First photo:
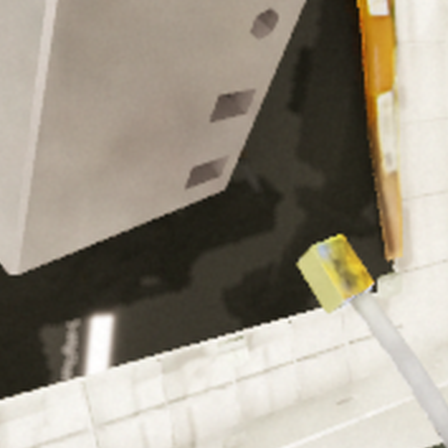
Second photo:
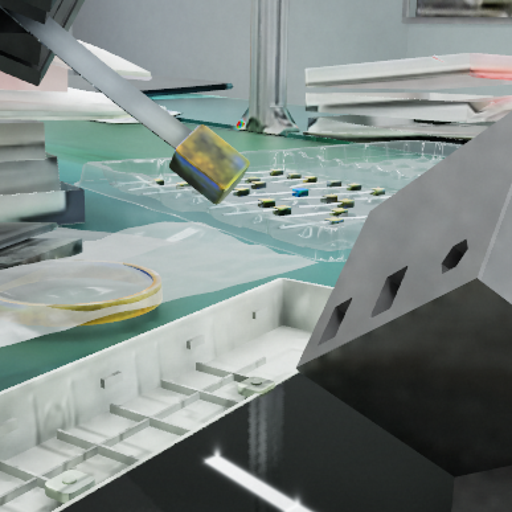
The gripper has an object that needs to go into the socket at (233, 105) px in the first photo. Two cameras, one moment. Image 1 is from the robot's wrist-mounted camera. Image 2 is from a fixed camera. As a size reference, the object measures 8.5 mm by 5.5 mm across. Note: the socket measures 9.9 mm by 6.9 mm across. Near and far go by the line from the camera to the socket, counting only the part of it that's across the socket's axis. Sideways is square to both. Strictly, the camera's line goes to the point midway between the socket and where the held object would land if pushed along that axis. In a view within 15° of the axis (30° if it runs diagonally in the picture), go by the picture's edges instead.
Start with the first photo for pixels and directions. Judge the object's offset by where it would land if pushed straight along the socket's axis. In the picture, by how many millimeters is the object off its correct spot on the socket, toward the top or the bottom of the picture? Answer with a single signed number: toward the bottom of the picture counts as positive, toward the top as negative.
+8.5 mm
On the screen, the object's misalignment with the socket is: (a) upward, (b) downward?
(b) downward
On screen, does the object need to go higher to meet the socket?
Yes
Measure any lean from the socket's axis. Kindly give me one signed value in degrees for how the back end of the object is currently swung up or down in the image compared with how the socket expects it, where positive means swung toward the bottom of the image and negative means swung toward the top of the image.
+14°
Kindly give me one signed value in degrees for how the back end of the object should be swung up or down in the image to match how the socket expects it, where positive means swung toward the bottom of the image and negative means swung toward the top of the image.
-14°
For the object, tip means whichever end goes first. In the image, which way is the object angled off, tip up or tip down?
Tip up
